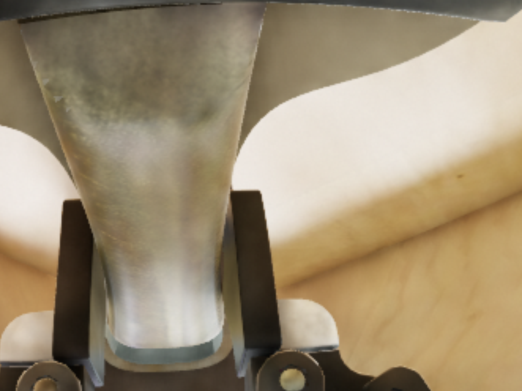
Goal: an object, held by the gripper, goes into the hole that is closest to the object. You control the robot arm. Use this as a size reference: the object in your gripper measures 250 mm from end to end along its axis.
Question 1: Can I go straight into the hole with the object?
Yes. It's lined up and straight, so guide it straight in.
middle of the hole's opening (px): [163, 325]
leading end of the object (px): [164, 313]
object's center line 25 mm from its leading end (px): [161, 273]
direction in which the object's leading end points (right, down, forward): [-0.01, 0.50, 0.87]
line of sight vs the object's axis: 23 degrees
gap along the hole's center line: 8.0 mm
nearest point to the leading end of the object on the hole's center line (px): [163, 314]
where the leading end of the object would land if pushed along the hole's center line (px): [164, 324]
